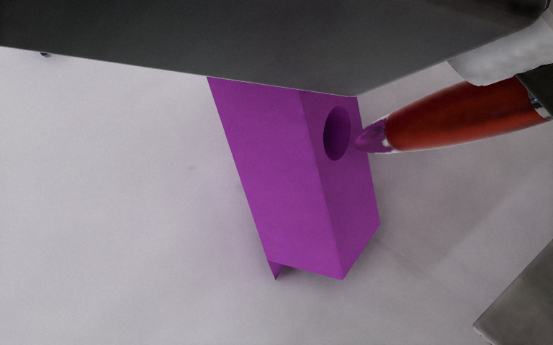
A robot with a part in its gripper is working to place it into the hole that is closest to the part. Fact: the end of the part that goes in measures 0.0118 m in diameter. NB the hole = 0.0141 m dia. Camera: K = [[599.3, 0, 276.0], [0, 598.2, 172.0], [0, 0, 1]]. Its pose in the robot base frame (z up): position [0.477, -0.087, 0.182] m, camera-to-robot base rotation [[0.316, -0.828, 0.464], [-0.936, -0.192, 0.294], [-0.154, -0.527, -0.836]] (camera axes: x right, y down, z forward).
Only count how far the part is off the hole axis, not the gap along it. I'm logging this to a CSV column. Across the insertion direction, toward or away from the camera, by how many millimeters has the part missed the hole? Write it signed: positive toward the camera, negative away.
-6.2
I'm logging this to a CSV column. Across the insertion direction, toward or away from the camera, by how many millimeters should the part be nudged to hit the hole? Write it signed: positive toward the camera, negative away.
6.2
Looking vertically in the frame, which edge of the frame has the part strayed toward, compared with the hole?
The bottom edge
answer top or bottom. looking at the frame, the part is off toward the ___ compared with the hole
bottom
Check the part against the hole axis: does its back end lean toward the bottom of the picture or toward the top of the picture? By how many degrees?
15.5 degrees up
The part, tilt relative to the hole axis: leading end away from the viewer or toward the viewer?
away
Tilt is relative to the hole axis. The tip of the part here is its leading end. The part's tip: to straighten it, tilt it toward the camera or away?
Toward, by 22.7°.
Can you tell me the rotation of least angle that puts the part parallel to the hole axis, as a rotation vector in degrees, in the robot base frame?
[27, -3, 0]
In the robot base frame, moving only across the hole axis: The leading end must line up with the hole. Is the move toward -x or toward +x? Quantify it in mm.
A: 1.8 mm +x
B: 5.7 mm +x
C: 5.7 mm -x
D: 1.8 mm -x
D
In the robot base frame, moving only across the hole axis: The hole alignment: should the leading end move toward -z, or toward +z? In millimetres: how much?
6.0 mm +z
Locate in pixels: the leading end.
(357, 143)
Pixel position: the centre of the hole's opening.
(337, 133)
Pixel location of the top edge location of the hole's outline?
(340, 105)
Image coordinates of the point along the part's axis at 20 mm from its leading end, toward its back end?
(414, 127)
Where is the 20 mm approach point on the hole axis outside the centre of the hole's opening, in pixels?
(411, 141)
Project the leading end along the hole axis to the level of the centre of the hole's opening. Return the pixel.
(347, 142)
